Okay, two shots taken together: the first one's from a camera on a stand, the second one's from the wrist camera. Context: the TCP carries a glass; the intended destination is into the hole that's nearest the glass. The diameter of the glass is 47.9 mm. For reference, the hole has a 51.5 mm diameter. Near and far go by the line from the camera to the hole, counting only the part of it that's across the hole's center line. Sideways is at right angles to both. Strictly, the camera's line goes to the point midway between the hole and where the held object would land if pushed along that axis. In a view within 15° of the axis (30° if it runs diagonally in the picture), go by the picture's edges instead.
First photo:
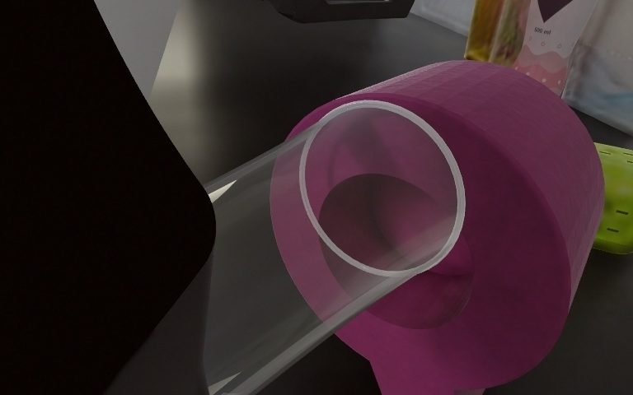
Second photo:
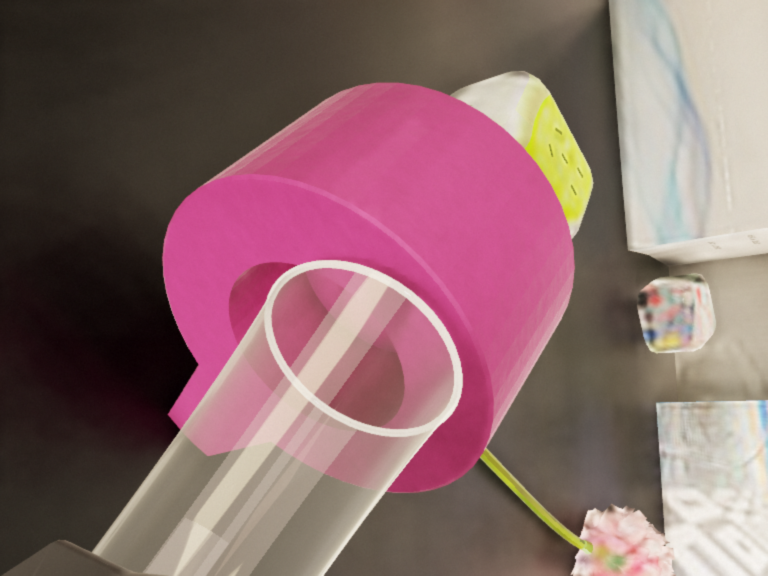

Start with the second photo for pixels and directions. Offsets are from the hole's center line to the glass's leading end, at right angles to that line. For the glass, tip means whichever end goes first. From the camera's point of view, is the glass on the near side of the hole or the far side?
The near side.
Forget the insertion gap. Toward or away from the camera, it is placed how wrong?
Too much toward the camera
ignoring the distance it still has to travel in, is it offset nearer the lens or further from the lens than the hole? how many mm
nearer the lens, 22.1 mm
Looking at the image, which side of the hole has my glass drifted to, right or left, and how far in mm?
Right, 8.4 mm
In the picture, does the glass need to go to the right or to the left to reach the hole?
It needs to go to the left.
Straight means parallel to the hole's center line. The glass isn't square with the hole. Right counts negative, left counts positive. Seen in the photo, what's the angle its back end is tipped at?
-3.4°
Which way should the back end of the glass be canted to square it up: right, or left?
It should be canted left.
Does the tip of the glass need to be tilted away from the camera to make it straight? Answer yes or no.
no
